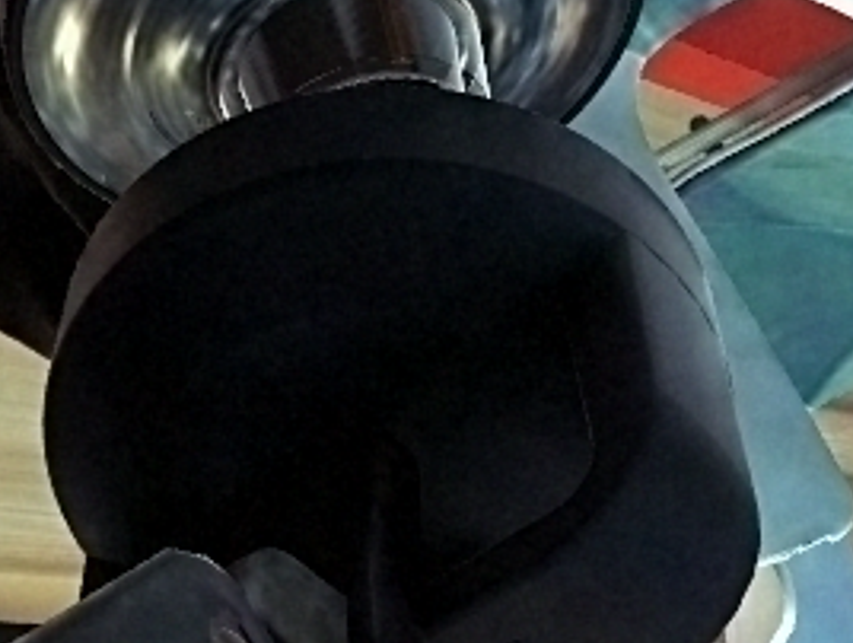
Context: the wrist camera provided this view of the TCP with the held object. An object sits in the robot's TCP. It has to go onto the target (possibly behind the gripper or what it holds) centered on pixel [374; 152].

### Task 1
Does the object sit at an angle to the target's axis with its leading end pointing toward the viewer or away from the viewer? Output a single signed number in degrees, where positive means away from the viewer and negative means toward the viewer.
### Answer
+22
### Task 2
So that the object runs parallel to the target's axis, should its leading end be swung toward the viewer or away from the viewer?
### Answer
Toward
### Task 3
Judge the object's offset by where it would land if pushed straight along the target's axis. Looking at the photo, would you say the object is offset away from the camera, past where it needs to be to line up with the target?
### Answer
Yes
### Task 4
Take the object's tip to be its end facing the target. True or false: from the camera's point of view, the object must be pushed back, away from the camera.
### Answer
False
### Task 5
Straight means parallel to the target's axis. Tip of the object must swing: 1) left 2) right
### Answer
1
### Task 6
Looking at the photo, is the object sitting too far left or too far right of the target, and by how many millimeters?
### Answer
Too far left, 4.9 mm
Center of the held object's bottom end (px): [393, 375]
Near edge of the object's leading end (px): [331, 87]
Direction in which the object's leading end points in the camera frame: [-0.05, -0.62, 0.78]
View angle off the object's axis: 38 degrees
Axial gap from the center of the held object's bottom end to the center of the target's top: 18.2 mm
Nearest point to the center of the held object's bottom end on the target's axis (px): [412, 281]
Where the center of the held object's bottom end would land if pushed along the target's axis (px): [358, 251]
